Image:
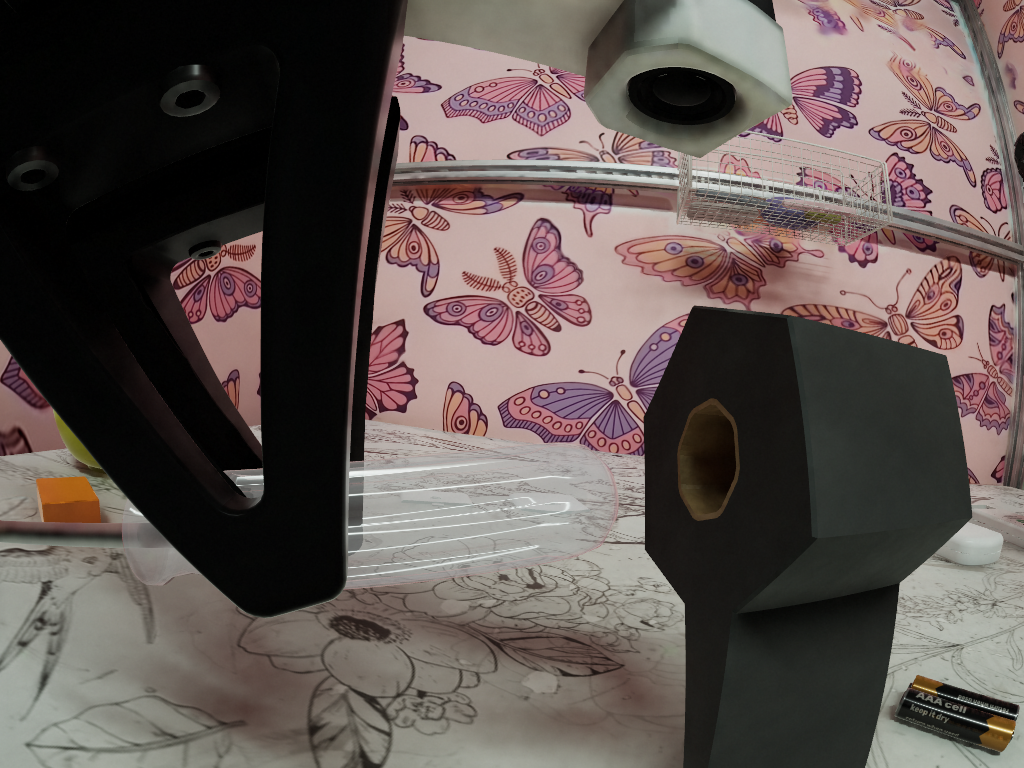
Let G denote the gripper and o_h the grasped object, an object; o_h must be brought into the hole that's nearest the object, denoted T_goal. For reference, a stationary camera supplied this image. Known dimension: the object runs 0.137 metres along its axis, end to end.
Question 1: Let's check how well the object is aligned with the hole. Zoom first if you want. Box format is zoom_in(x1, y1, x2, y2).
zoom_in(220, 148, 840, 768)
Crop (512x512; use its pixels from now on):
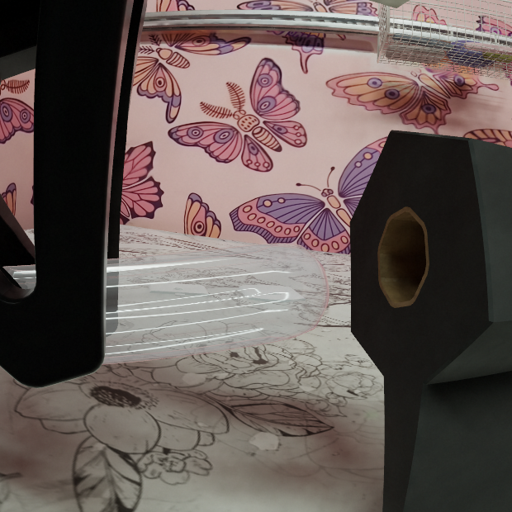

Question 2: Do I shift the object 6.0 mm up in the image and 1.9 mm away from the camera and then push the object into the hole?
No. Swing the object's back end 11 degrees up in the image and 4 degrees away from the camera, pivoting on its leading end. Then make that move, and guide it straight in.

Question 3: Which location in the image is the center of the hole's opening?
[400, 257]

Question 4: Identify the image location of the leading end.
[322, 284]

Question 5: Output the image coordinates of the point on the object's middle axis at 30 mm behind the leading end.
[164, 307]

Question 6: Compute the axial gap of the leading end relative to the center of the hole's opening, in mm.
18.5 mm

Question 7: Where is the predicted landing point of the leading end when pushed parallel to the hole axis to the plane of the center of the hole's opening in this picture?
[403, 286]

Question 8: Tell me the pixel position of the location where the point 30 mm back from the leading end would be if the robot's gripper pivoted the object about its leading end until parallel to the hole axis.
[163, 273]

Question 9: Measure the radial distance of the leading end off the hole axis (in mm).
6.3 mm
